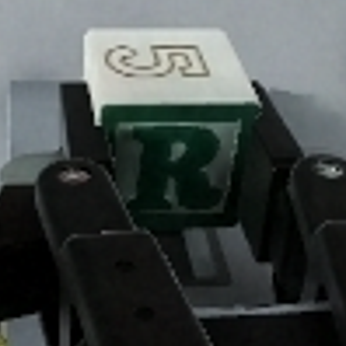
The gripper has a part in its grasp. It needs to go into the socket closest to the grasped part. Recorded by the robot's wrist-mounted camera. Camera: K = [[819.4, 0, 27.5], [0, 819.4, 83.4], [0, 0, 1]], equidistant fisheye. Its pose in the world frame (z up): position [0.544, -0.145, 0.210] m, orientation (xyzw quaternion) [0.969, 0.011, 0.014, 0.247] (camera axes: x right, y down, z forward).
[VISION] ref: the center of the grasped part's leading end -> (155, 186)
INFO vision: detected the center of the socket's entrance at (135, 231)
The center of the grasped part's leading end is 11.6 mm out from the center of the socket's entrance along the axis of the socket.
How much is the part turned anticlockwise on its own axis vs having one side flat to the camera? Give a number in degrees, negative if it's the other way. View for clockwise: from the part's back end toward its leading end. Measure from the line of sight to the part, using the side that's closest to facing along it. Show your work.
Across its leading end, its midline runs from (84, 187) to (223, 184)
Square to the camera, that would run from (85, 178) to (225, 193)
So it's rolled about 12° anticlockwise
=> 12

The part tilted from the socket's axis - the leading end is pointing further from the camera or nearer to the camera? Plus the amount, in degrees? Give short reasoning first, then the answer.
If it were straight, the part would be seen about 55° from end-on
It's seen about 53° from end-on
Its back end leans 55 - 53 = 2° nearer to the camera, so its leading end points further from the camera
=> 2 deg further

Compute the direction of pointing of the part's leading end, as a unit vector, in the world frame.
[0.03, -1.00, -0.02]

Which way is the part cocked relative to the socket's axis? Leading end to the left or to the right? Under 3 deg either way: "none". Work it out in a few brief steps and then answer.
Leading end at (155, 186)
30 mm back along its center line: (168, 63)
If it were straight, that would be at (171, 61)
The difference has a component of 3.1 px to the left
At about 5.09 px/mm, that's 3.1 / 5.09 = 0.6 mm
Its back end leans asin(0.6 / 30) = 1° that way, so its leading end points to the right
=> none

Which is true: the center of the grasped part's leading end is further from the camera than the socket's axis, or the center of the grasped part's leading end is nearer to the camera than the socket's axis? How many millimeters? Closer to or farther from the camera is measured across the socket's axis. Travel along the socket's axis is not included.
1.7 mm further

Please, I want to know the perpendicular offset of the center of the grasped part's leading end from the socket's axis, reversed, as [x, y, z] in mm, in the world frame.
[-3.1, 0.0, 1.1]

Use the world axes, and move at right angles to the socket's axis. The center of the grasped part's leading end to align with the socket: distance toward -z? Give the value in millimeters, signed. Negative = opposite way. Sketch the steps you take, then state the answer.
Move to the right ≈ -2.8 mm, along [0.98, 0.00, 0.22]
Move further from the camera ≈ -1.7 mm, along [0.22, 0.00, -0.98]
z: -2.8 × 0.22 + -1.7 × -0.98 = 1.0 mm
=> -1.0

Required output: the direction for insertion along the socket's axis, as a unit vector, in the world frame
[0.00, -1.00, 0.00]

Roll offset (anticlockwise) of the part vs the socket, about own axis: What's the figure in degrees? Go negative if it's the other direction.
0

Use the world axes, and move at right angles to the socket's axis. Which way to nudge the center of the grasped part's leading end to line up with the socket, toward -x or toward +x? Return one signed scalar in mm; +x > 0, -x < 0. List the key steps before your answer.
Move to the right ≈ -2.8 mm, along [0.98, 0.00, 0.22]
Move further from the camera ≈ -1.7 mm, along [0.22, 0.00, -0.98]
x: -2.8 × 0.98 + -1.7 × 0.22 = -3.1 mm
=> -3.1
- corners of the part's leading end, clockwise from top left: (79, 147), (209, 145), (238, 229), (90, 233)
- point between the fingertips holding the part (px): (156, 125)
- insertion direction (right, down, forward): [-0.03, 0.88, 0.48]
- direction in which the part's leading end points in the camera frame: [0.00, 0.87, 0.50]
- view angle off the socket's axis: 52 deg
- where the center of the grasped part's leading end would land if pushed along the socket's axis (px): (148, 228)
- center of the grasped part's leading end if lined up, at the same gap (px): (141, 189)
